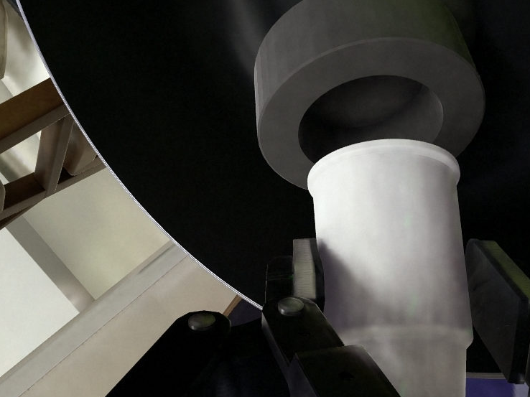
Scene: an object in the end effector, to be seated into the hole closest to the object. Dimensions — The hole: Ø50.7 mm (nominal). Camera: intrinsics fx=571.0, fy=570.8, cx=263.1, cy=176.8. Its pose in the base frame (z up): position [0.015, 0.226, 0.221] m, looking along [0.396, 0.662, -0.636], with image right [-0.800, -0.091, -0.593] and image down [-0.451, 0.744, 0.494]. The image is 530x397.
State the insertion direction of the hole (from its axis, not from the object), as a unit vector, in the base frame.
[0.64, -0.16, -0.75]
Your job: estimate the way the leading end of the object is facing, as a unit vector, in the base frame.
[0.57, -0.35, -0.74]
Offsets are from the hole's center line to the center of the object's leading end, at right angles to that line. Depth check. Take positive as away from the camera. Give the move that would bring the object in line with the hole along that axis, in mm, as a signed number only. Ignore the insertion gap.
+10.1
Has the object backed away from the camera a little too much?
No
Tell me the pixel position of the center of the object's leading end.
(381, 177)
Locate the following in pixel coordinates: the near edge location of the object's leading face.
(371, 139)
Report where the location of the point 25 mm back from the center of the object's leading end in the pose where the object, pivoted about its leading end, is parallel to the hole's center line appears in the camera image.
(397, 247)
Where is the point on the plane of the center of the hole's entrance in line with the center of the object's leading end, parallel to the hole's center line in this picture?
(366, 110)
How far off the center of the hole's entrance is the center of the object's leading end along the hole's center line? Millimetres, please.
29.1 mm
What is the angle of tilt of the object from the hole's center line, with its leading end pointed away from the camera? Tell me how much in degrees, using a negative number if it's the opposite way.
-9
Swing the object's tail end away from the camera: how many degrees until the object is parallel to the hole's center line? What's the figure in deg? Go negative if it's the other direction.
-9
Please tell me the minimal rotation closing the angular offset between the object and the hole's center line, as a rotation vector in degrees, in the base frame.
[8, -2, 7]
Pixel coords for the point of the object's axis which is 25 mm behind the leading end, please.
(388, 254)
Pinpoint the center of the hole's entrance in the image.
(369, 130)
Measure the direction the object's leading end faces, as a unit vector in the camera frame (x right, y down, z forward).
[0.01, -0.88, 0.47]
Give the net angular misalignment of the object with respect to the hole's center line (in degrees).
11
